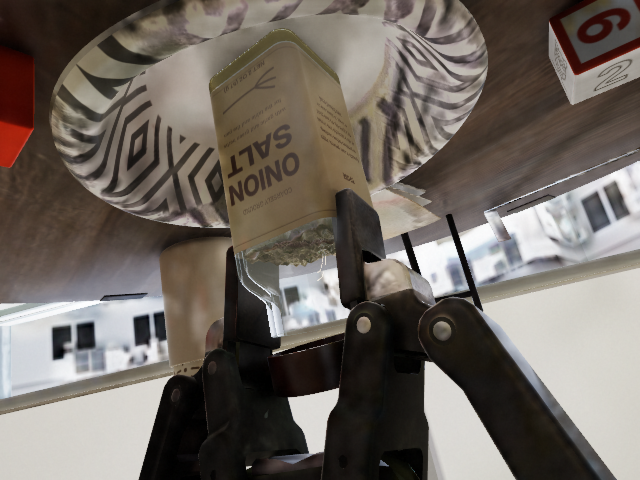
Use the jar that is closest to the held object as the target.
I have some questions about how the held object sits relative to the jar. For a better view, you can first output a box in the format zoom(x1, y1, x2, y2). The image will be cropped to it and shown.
zoom(210, 210, 450, 450)
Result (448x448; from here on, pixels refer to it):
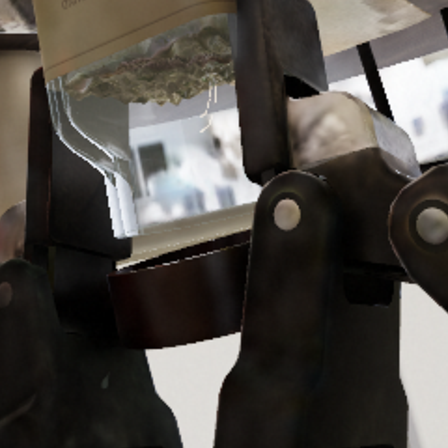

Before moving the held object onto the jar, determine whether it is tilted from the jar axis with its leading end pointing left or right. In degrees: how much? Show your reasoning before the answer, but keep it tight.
Leading end at (224, 241)
10 mm back along its center line: (238, 296)
If it were straight, that would be at (236, 297)
The difference has a component of 3.0 px right
At about 5.57 px/mm, that's 3.0 / 5.57 = 0.5 mm
Its rear end leans asin(0.5 / 10) = 3° that way, so its leading end points left
Final answer: 3° left

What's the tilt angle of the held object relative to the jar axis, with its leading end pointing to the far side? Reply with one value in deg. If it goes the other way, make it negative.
-4

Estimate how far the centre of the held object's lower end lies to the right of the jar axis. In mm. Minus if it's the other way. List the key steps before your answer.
Leading end at (224, 241), jar at (219, 215)
Gap along the axis ≈ 4.7 mm
Pushed straight on, it lands at (218, 215)
Its miss has a component of 1.0 px left
Scale that way ≈ 5.44 px/mm
Offset = 1.0 / 5.44 = 0.2 mm
Final answer: -0.2

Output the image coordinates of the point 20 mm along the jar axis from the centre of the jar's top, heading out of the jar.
(243, 329)

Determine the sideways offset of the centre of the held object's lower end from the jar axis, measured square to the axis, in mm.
1.6
